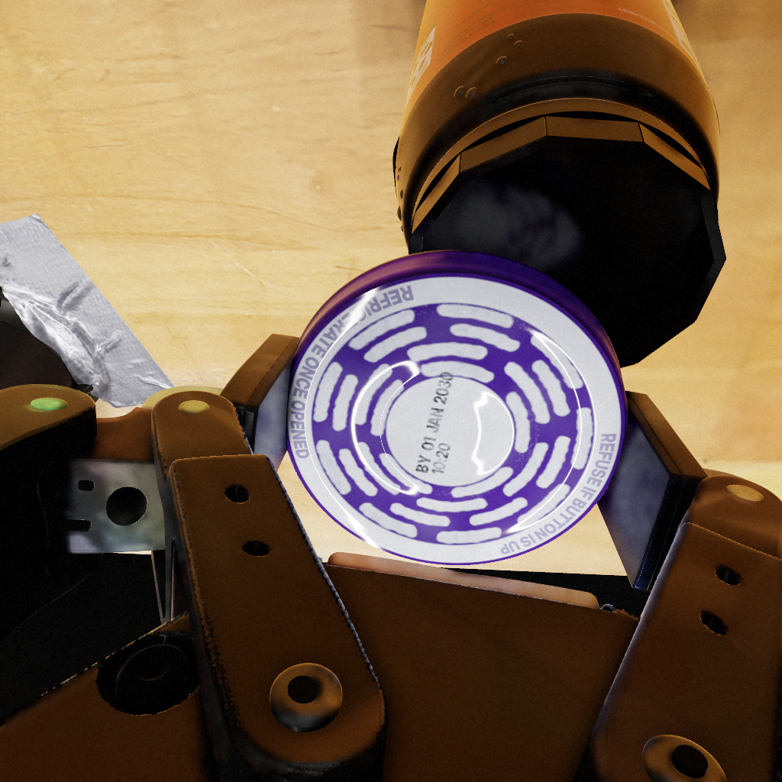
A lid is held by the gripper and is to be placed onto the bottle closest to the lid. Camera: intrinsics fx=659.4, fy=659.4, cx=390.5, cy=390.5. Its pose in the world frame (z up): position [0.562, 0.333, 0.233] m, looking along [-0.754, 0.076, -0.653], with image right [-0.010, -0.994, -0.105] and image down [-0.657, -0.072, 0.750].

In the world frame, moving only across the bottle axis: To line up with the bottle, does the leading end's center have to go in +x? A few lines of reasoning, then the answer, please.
Move right ≈ 21.3 mm, along [0.12, -0.99, 0.00]
Move away from the camera ≈ -17.6 mm, along [-0.99, -0.12, 0.00]
x: 21.3 × 0.12 + -17.6 × -0.99 = 20.0 mm
So: Yes
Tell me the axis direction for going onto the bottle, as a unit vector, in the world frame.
[0.00, 0.00, -1.00]
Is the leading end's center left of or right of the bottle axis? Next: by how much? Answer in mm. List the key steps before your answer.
Leading end at x=450, y=412, bottle at x=558, y=279
Gap along the axis ≈ 18.8 mm
Pushed straight on, it lands at x=454, y=346
Its miss has a component of 104.1 px left
Scale that way ≈ 4.9 px/mm
Offset = 104.1 / 4.9 = 21.2 mm
So: Left, 21.2 mm
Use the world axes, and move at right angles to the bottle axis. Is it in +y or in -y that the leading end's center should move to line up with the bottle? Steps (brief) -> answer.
Move right ≈ 21.3 mm, along [0.12, -0.99, 0.00]
Move away from the camera ≈ -17.6 mm, along [-0.99, -0.12, 0.00]
y: 21.3 × -0.99 + -17.6 × -0.12 = -19.0 mm
So: -y
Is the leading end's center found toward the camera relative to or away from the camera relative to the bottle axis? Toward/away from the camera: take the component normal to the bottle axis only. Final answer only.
Away
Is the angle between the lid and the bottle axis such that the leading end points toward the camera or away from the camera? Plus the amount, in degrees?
Away, 21°
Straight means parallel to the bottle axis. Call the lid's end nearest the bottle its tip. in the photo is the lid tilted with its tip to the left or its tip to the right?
left
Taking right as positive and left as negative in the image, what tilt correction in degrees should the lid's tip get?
2°
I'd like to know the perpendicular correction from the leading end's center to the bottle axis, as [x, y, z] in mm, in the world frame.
[20.1, -18.9, 0.0]
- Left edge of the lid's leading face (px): x=289, y=416
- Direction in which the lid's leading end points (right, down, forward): [0.11, -0.46, 0.88]
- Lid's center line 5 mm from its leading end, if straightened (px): x=449, y=432
